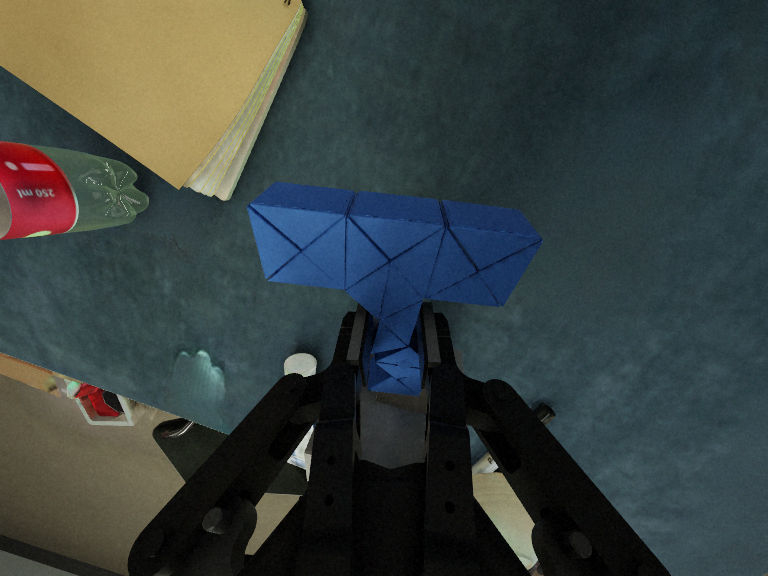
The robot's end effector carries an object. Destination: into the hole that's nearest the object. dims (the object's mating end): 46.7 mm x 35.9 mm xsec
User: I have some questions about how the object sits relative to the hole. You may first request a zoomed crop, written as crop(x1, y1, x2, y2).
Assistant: crop(200, 100, 610, 510)
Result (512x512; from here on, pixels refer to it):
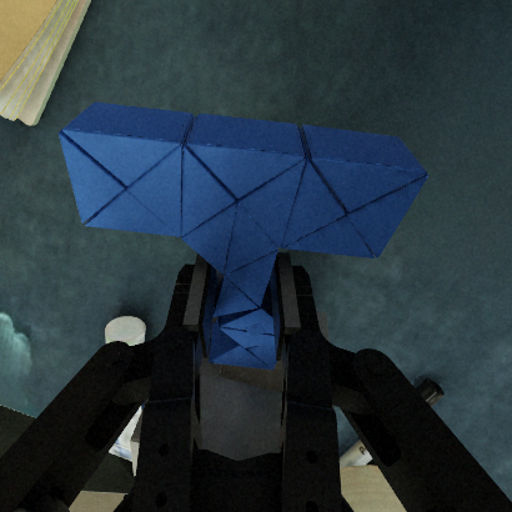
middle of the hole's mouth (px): [263, 344]
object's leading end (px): [244, 328]
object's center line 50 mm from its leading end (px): [257, 267]
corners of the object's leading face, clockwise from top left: [219, 292], [271, 297], [274, 371], [211, 365]
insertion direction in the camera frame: [-0.13, 0.80, 0.58]
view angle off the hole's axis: 37°
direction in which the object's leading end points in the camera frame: [-0.09, 0.75, 0.66]
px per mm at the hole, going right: 1.8
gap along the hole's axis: 6.6 mm
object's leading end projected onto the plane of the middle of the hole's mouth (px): [242, 335]
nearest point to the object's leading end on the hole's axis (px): [265, 336]
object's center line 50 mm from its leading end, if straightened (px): [261, 261]
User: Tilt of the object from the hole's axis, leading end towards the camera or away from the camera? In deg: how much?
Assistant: away, 6°
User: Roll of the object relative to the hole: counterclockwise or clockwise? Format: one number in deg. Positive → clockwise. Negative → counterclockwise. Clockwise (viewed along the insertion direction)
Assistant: -8
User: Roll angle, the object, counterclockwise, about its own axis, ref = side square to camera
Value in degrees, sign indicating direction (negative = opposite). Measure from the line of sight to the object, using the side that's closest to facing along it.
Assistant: 10
